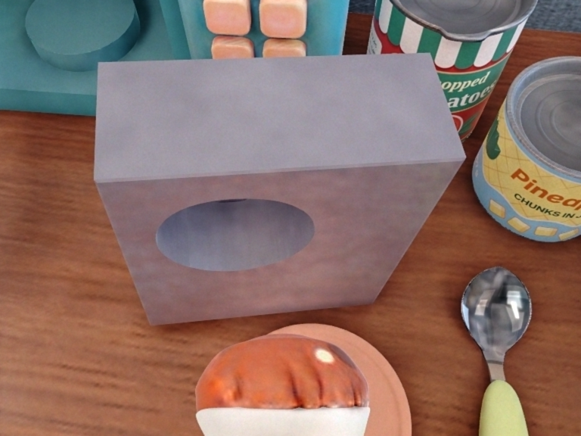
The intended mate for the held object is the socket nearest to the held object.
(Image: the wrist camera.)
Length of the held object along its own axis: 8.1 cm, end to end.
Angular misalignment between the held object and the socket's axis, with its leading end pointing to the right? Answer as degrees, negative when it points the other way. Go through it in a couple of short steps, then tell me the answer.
Leading end at (279, 337)
20 mm back along its center line: (282, 407)
If it were straight, that would be at (288, 406)
The difference has a component of 5.6 px to the left
At about 3.54 px/mm, that's 5.6 / 3.54 = 1.6 mm
Its back end leans asin(1.6 / 20) = 5° that way, so its leading end points to the right
Answer: 5

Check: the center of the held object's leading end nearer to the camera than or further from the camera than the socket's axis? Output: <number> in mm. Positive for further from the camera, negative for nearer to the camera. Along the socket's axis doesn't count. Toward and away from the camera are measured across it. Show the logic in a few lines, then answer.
Leading end at (279, 337), socket at (236, 238)
Gap along the axis ≈ 32.3 mm
Pushed straight in, it lands at (267, 241)
Its miss has a component of 6.9 px further from the camera
Scale that way ≈ 1.38 px/mm
Offset = 6.9 / 1.38 = 5.0 mm
Answer: 5.0

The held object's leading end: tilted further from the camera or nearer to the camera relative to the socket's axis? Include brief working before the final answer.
If it were straight, the held object would be seen about 74° from end-on
It's seen about 75° from end-on
Its back end leans 75 - 74 = 1° further from the camera, so its leading end points nearer to the camera
Answer: nearer
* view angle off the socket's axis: 63°
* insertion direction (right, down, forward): [-0.13, -0.87, 0.47]
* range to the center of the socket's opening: 17.8 cm
